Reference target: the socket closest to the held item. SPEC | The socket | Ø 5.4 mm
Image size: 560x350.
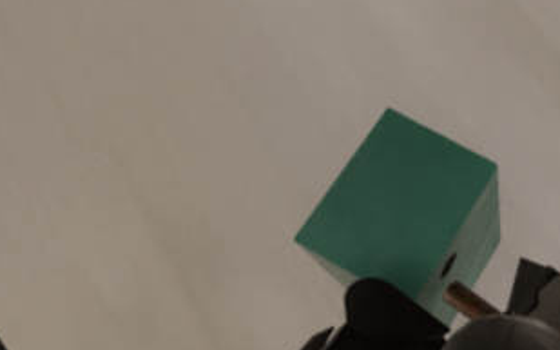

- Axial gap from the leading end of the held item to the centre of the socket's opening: 2.7 mm
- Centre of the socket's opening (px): (448, 265)
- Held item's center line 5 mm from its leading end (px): (468, 303)
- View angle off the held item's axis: 76 deg
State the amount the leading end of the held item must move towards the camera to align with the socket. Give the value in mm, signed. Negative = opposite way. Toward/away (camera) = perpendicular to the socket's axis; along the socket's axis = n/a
-0.8
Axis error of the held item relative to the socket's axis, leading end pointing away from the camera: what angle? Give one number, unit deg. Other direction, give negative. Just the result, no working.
4
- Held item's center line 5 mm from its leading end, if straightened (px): (469, 301)
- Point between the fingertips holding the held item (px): (521, 323)
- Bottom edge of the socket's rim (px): (441, 277)
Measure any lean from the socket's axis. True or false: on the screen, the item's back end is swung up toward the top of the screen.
False
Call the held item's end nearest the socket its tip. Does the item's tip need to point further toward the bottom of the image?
Yes
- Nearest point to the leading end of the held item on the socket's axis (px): (459, 271)
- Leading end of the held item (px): (448, 289)
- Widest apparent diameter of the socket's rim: 27 px
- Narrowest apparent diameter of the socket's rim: 5 px
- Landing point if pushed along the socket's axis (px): (437, 282)
